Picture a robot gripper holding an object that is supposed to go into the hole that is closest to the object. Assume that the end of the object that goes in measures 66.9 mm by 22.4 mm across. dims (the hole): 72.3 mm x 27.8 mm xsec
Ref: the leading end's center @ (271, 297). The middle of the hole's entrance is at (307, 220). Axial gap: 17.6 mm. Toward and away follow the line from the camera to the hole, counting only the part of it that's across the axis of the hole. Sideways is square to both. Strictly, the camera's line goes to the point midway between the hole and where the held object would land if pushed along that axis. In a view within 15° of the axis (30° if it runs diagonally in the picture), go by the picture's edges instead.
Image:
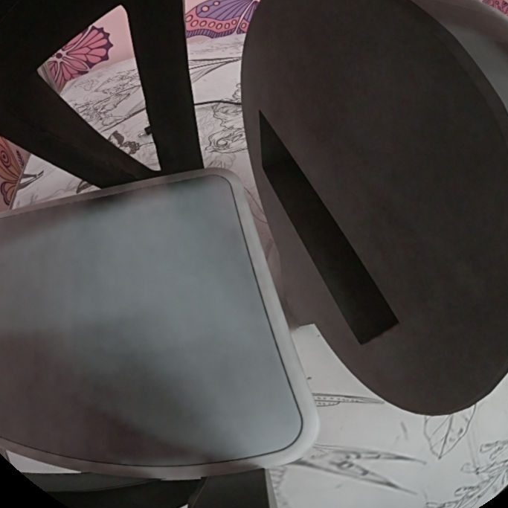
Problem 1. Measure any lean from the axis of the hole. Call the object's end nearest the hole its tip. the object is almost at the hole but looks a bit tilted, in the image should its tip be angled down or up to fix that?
its tip should be angled up.
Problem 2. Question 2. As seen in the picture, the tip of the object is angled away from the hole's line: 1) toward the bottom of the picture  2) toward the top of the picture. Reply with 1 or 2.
1
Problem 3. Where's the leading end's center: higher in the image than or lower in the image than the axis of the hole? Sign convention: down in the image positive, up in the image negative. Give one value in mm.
14.6
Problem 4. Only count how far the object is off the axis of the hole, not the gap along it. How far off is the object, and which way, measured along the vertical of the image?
14.6 mm toward the bottom
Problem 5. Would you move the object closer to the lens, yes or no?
No
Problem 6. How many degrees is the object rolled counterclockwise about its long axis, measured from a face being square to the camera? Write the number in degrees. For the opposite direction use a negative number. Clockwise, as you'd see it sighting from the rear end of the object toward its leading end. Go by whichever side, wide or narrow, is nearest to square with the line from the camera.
16.3
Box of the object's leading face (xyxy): [239, 169, 328, 433]
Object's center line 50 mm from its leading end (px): (71, 327)
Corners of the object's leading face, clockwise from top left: (239, 169), (328, 433), (307, 418), (243, 218)
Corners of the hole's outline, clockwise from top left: (258, 108), (402, 327), (360, 346), (261, 168)
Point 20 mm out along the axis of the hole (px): (237, 245)
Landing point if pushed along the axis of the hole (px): (339, 268)
